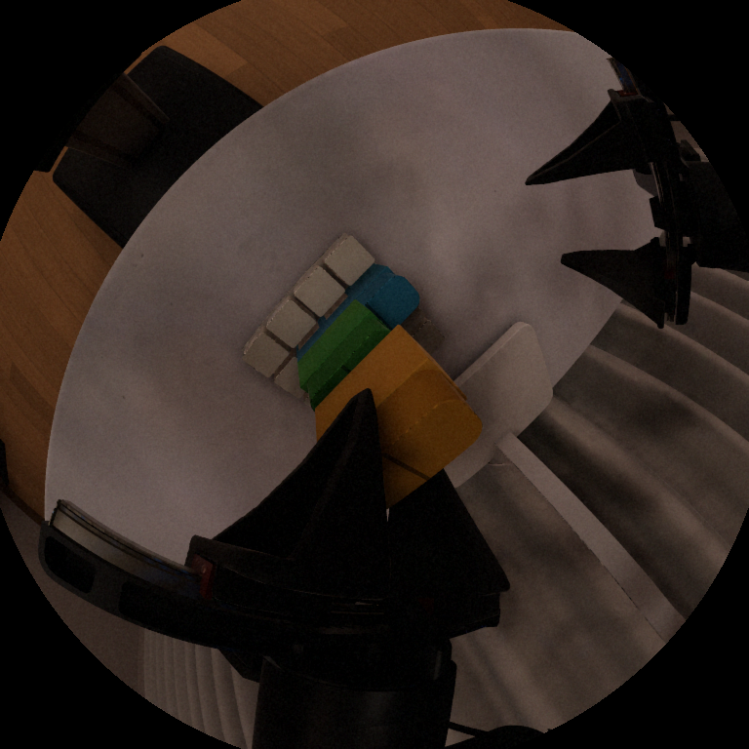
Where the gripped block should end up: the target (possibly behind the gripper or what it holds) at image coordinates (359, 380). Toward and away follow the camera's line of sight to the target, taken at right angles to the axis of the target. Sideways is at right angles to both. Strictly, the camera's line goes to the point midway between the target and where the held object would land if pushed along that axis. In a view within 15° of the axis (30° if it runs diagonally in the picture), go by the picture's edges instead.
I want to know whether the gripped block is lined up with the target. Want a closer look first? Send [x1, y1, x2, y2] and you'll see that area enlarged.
[270, 260, 510, 500]
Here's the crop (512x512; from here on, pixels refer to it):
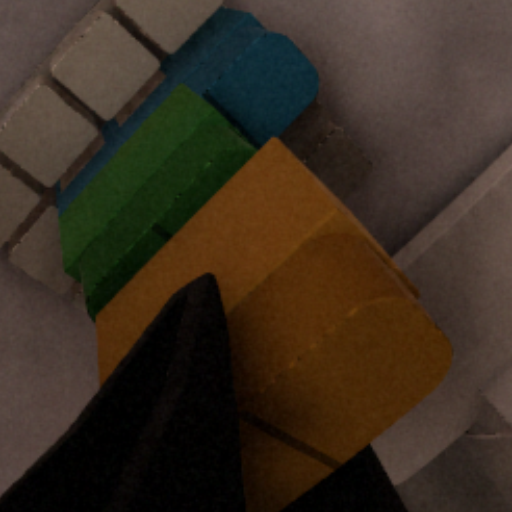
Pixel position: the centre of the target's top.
[191, 255]
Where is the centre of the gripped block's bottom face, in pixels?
[222, 264]
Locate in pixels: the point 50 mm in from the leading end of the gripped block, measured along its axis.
[281, 411]
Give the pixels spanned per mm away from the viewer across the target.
3.5
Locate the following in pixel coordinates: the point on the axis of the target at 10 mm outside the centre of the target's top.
[201, 274]
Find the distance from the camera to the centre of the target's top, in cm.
14.5 cm
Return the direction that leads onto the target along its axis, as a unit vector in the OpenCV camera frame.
[-0.29, -0.43, 0.85]
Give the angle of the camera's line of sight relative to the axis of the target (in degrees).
31°
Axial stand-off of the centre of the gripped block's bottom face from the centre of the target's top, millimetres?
7 mm
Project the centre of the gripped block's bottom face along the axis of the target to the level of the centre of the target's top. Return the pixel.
[214, 252]
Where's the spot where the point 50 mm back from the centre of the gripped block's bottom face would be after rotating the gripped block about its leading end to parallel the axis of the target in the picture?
[306, 398]
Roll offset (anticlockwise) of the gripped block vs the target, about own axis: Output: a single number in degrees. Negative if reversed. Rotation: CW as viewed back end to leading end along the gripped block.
1
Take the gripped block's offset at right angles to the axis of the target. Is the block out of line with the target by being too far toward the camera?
No
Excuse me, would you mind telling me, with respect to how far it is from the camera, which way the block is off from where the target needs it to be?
Too far from the camera
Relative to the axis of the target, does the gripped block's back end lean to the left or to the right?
Left
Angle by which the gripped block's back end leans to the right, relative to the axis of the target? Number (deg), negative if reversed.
-6
